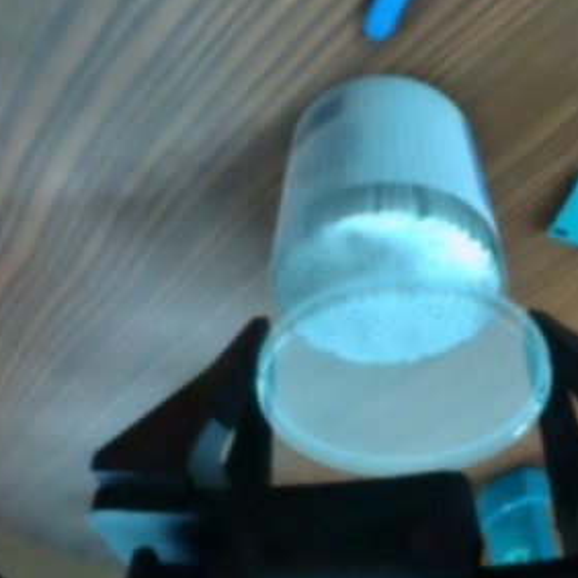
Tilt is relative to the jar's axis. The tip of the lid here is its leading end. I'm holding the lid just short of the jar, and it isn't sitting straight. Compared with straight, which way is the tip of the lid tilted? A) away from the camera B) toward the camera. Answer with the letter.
A
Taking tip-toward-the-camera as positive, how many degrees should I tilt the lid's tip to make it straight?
6 degrees
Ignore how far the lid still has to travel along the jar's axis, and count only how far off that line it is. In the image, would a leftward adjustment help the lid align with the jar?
Yes
